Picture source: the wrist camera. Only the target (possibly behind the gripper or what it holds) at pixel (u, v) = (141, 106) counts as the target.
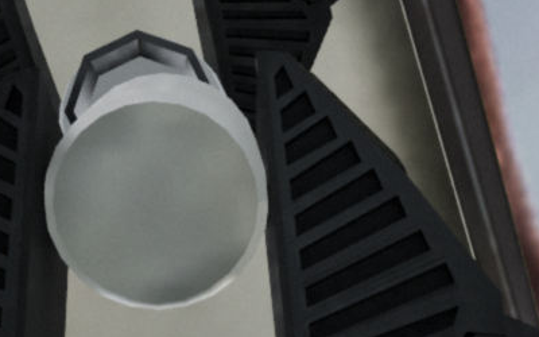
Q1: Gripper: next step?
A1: Tilt the held item's rear end 3 degrees to the right and 11 degrees toward the top of the picture, pivoting on its bottom. Move the held item 3.7 mm to the left and 10.1 mm toward the top of the picture. Then slide it straight on.
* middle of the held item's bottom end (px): (164, 168)
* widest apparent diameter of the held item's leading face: 191 px
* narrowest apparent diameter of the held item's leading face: 187 px
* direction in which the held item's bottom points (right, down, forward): [0.02, -0.17, 0.99]
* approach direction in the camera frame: [-0.04, 0.02, 1.00]
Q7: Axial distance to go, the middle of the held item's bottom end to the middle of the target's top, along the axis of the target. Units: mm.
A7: Can't tell exactly when looking along the axis: probably 0 to 16 mm. A look from the side would help.
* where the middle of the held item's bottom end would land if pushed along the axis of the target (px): (164, 168)
